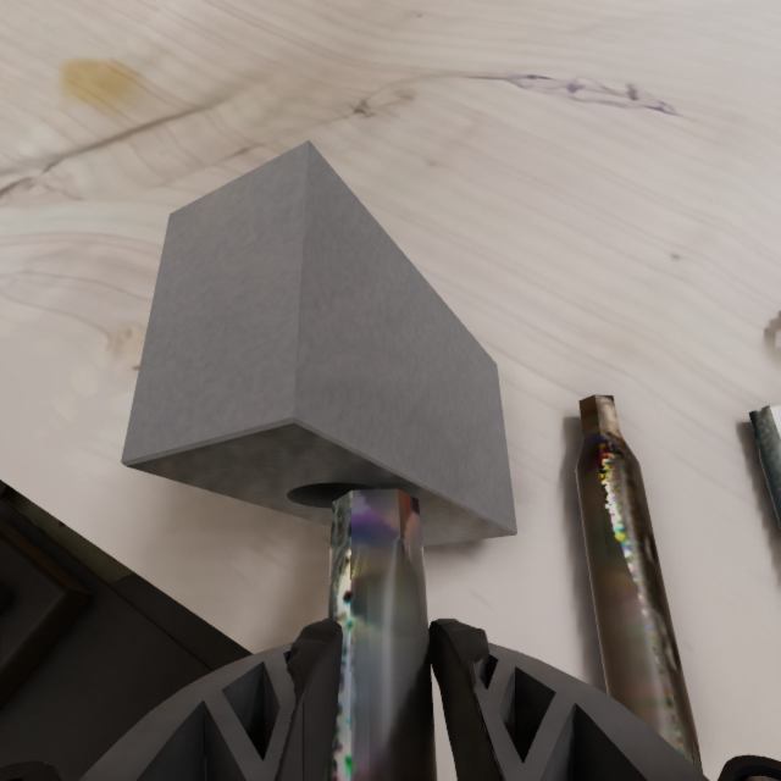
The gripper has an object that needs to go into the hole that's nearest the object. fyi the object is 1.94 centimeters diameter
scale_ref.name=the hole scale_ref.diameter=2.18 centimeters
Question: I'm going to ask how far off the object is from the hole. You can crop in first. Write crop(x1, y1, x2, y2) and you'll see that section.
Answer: crop(180, 351, 610, 781)
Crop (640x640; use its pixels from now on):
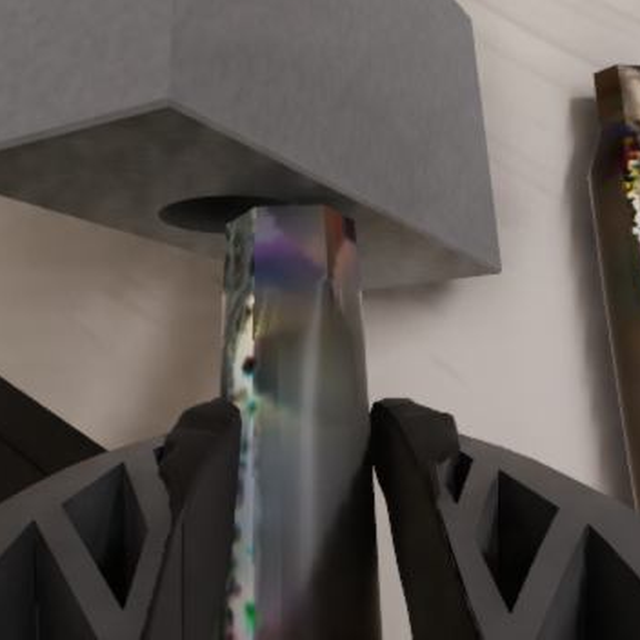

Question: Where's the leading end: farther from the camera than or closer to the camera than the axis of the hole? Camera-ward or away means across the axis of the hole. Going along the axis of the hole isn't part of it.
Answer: closer

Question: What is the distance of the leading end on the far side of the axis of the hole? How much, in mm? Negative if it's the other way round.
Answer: -3.1

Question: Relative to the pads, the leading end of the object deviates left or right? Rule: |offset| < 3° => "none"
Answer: none

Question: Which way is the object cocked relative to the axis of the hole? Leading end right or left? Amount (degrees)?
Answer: left, 1°

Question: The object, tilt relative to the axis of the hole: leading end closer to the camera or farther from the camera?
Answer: farther

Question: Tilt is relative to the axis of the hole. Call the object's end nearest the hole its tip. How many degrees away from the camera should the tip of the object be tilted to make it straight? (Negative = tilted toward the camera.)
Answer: -2°
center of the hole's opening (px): (233, 216)
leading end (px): (290, 222)
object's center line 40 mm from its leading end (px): (298, 547)
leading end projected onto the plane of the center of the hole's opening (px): (290, 210)
